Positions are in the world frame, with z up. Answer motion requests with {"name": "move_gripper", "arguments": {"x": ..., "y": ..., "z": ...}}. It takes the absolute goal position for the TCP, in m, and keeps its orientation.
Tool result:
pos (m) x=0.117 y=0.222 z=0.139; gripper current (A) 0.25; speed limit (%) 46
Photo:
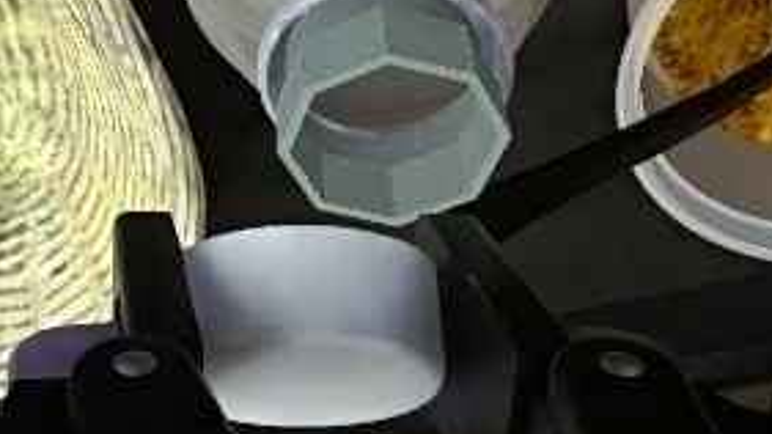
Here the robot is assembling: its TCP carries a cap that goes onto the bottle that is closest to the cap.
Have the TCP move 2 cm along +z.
{"name": "move_gripper", "arguments": {"x": 0.117, "y": 0.222, "z": 0.159}}
